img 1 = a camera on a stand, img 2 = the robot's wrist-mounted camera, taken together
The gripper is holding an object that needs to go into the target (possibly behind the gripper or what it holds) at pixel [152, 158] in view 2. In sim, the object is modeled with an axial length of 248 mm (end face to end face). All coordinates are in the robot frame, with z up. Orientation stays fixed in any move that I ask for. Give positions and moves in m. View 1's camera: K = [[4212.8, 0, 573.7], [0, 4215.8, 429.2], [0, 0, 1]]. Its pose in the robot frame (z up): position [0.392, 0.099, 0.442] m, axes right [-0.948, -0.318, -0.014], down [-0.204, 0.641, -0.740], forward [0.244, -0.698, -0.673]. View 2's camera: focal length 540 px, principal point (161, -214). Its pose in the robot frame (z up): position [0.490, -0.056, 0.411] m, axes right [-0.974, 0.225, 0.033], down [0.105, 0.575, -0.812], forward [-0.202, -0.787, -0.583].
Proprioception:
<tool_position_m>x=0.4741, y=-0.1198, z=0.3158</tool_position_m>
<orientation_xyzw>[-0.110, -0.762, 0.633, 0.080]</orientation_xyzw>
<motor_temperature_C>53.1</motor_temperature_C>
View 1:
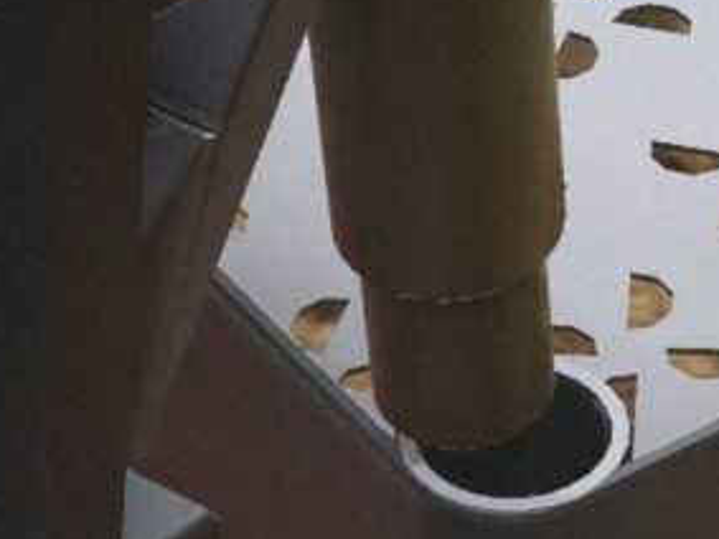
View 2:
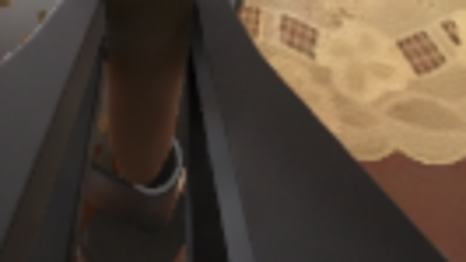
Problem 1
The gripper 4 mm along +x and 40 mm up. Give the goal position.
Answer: x=0.4781, y=-0.1198, z=0.3558
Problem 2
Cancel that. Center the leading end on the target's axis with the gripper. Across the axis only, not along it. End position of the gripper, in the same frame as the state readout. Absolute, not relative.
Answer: x=0.4702, y=-0.1197, z=0.3158
